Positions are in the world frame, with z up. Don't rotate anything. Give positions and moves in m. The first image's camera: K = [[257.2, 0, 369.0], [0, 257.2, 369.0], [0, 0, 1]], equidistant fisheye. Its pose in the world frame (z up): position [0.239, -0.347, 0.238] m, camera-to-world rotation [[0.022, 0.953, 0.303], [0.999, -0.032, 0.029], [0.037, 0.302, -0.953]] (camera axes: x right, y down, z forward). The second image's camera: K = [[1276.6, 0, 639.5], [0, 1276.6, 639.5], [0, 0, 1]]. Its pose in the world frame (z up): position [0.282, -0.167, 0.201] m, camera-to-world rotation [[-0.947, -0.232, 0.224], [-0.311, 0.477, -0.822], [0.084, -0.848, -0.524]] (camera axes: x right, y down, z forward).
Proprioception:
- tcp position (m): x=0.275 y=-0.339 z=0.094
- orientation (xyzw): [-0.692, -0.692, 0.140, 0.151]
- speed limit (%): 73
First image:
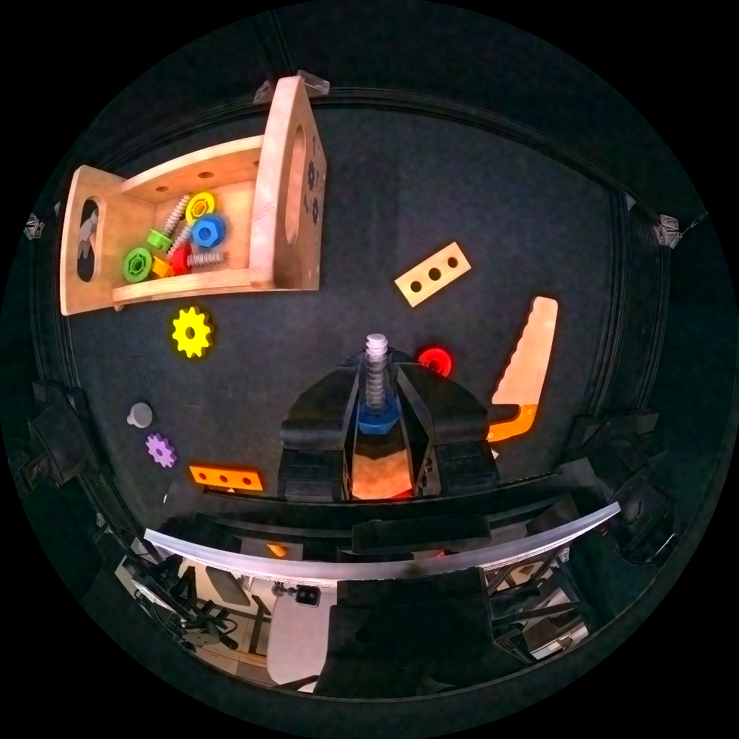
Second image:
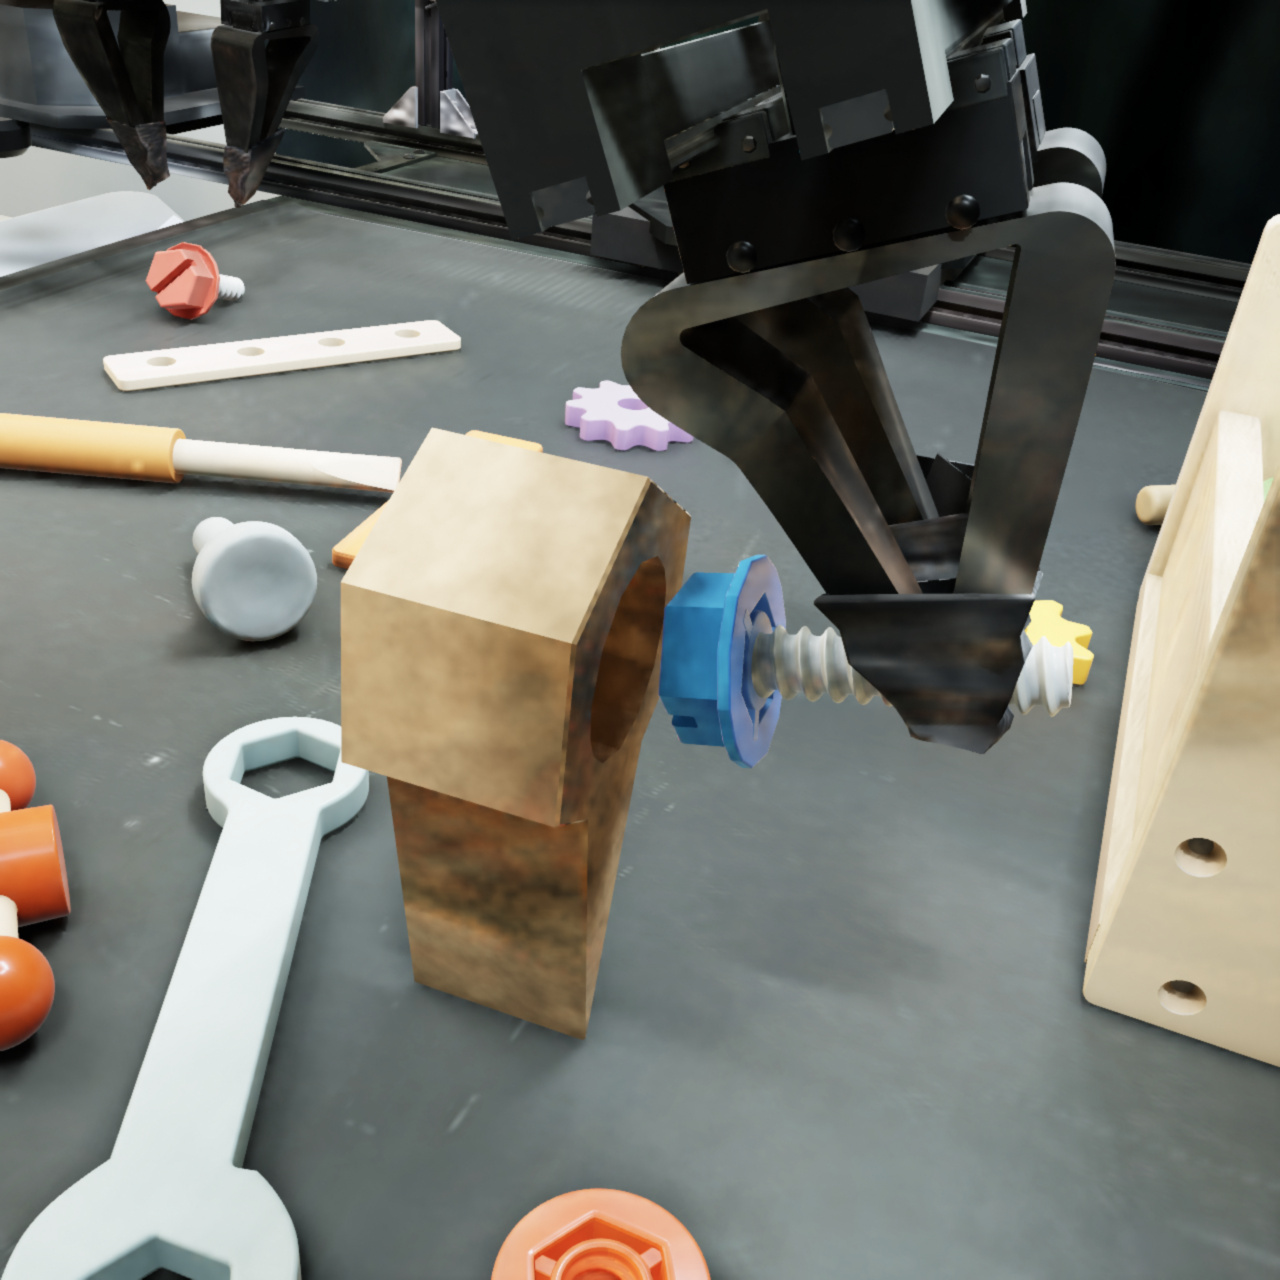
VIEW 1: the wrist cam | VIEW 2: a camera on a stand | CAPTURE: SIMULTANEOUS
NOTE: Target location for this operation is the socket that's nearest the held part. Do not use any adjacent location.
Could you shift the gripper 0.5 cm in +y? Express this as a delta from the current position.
x=0.000 y=0.005 z=0.000
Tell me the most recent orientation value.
[-0.692, -0.692, 0.140, 0.151]
